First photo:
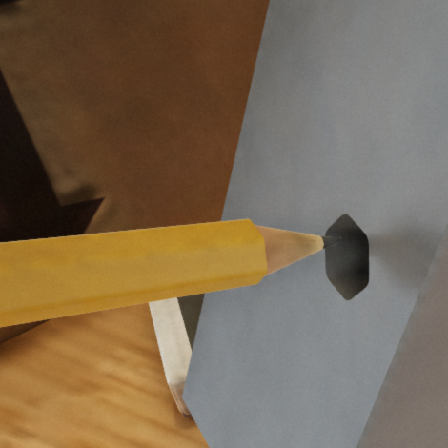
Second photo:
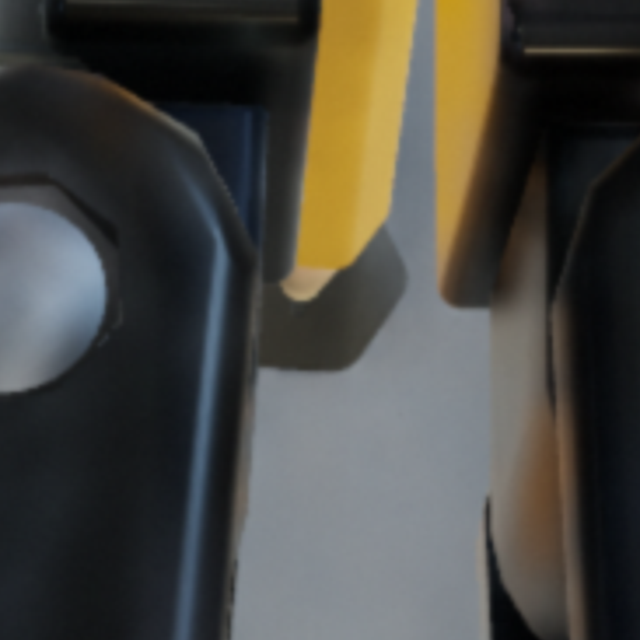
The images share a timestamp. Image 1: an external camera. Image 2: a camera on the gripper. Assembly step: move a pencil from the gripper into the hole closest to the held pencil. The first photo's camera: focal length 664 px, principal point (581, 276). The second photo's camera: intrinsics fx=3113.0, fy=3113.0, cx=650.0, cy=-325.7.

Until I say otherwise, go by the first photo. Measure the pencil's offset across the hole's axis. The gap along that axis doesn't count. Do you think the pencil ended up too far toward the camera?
Yes
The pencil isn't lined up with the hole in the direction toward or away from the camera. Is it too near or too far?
Too near
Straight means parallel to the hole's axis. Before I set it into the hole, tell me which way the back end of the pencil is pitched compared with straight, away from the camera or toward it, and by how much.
Away from the camera by 2.6°
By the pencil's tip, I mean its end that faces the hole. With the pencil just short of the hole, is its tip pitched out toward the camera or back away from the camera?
Out toward the camera
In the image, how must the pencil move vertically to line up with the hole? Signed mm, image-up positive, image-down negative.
-2.4 mm
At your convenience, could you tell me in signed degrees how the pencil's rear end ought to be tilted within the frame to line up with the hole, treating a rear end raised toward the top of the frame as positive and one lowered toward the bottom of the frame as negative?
+3.4°
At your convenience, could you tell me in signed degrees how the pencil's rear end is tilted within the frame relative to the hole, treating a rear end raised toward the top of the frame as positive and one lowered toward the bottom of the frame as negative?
-3.4°
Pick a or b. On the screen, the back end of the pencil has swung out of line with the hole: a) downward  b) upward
a
